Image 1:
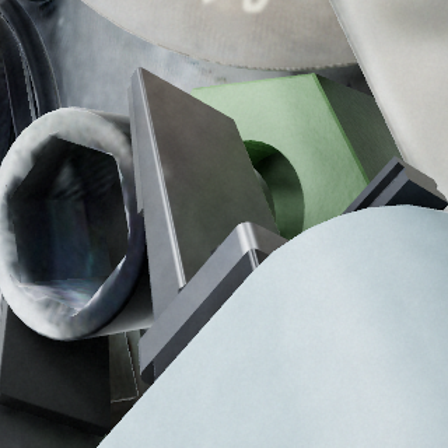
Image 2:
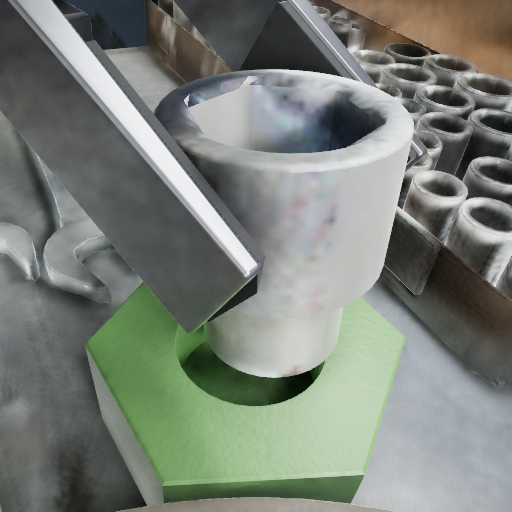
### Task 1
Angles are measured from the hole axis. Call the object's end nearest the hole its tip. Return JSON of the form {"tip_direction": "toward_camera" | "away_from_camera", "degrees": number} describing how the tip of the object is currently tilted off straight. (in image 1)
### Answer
{"tip_direction": "away_from_camera", "degrees": 3}

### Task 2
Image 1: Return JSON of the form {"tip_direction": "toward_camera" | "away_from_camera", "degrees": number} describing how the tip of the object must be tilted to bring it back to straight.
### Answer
{"tip_direction": "toward_camera", "degrees": 3}

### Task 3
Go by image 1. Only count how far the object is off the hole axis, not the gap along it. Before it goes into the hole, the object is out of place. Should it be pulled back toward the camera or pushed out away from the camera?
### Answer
Pulled back

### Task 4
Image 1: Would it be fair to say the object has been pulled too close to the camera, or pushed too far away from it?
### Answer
pushed

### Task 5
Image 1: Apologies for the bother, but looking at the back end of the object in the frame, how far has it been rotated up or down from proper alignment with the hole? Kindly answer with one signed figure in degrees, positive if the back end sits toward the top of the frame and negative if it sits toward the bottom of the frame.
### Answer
-4°

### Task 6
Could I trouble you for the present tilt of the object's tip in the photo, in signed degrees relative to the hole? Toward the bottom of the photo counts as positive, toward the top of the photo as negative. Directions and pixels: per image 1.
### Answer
-4°

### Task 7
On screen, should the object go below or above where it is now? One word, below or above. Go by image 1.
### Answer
above
